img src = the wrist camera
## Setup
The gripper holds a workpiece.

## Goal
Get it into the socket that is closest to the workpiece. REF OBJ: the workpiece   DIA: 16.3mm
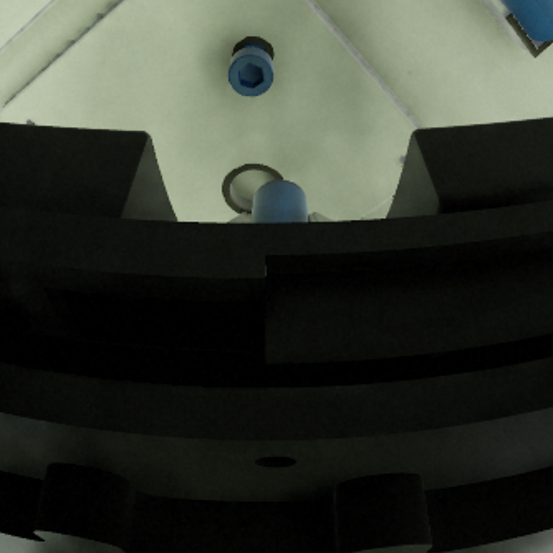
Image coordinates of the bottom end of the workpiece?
(280, 202)
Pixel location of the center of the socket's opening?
(254, 191)
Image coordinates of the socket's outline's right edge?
(280, 191)
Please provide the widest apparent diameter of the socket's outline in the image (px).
51 px
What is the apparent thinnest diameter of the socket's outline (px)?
42 px
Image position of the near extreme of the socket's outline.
(255, 169)
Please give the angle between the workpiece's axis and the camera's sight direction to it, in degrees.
26.7°
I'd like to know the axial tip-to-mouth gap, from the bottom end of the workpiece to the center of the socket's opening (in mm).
20.7 mm
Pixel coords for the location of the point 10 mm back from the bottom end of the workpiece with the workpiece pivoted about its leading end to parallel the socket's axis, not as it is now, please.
(280, 220)
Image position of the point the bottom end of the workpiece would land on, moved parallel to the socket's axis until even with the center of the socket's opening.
(279, 170)
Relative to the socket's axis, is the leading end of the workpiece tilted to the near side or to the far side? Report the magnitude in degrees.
Far side, 5.5°
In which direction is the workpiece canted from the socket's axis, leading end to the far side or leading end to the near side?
Far side
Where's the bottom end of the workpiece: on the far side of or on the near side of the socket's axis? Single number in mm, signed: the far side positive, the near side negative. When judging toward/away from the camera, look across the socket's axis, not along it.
-8.6
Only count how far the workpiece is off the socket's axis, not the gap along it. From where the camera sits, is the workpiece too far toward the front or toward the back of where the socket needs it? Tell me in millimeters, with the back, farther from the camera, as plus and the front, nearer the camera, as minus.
-8.6 mm
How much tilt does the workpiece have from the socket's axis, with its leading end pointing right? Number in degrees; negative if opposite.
0.1
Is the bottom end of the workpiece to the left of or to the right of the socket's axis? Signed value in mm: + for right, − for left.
8.1
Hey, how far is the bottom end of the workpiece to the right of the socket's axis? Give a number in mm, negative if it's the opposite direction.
8.1
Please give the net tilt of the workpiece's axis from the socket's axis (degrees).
5.5°
